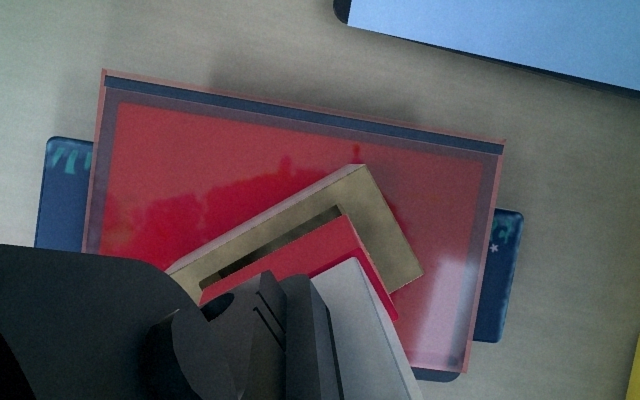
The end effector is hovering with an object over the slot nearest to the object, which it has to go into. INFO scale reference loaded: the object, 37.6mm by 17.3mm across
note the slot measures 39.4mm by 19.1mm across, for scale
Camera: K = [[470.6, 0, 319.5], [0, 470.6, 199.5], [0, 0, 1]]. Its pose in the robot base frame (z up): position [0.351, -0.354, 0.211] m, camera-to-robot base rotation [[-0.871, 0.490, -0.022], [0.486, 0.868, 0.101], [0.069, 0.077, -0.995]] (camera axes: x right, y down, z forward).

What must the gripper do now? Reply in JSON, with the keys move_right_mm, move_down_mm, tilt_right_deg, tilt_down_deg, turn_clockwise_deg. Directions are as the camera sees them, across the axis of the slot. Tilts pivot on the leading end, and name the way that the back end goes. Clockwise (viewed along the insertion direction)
{"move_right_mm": -0.7, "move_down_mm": -0.1, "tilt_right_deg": -1, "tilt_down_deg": -12, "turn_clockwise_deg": 0}
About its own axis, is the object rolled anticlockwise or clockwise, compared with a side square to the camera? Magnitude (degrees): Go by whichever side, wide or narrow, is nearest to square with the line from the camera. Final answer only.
27 degrees anticlockwise
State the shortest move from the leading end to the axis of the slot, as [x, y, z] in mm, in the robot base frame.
[0.6, -0.4, 0.0]
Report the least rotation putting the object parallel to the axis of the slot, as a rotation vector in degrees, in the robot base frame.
[11, -5, 0]
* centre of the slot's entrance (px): (288, 276)
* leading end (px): (291, 280)
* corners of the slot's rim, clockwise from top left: (197, 282), (340, 202), (377, 269), (237, 349)
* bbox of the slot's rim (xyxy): [197, 202, 377, 349]
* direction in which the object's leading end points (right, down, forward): [-0.08, -0.28, 0.96]
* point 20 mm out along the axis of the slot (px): (288, 299)
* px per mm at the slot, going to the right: 4.1
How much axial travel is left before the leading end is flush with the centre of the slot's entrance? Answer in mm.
Hard to tell when looking along the axis: about 0 to 7 mm. A side view would help.
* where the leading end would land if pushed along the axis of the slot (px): (291, 276)
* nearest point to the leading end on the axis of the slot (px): (288, 280)
